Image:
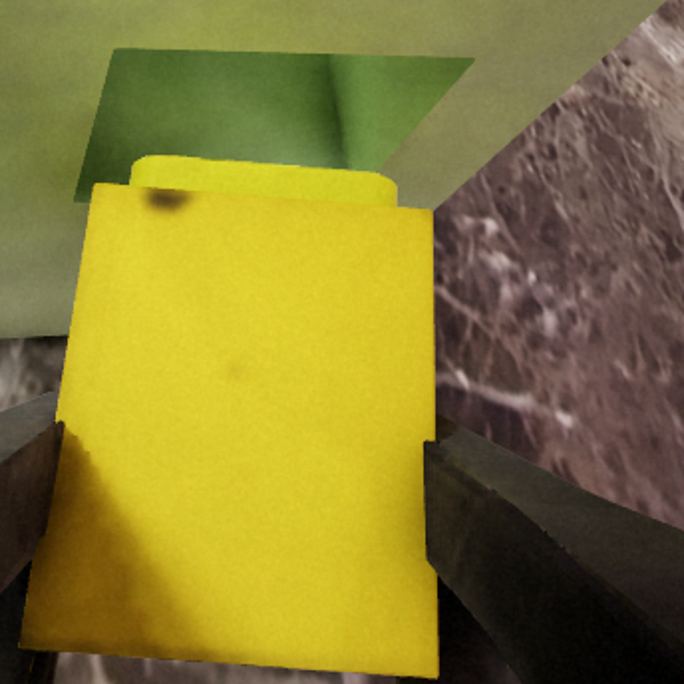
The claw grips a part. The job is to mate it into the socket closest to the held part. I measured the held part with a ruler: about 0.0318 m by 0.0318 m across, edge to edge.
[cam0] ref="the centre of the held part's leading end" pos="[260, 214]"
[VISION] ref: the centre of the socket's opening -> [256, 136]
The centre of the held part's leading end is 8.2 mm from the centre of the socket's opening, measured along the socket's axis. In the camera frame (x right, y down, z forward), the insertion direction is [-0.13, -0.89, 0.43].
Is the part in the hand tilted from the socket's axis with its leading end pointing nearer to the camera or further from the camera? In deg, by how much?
further, 2.9°

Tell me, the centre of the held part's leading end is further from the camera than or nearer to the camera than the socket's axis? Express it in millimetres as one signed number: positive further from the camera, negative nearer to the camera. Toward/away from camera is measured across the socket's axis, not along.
2

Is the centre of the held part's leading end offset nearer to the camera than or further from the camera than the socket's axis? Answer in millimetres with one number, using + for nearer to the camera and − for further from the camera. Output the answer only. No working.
-2

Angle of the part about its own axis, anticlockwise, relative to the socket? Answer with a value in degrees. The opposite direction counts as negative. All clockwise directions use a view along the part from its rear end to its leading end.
12.9

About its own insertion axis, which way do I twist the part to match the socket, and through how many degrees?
Clockwise, through 12.9 degrees.

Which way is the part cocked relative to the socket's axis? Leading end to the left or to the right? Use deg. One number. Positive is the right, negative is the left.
11.2

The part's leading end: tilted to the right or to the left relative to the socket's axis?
right

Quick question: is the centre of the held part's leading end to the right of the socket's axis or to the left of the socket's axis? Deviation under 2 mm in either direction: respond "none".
none
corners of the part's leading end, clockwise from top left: [129, 150], [402, 172], [365, 264], [146, 247]
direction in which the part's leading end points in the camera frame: [0.06, -0.88, 0.47]
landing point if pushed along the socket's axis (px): [251, 146]
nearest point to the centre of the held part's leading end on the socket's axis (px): [266, 205]
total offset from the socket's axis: 2 mm
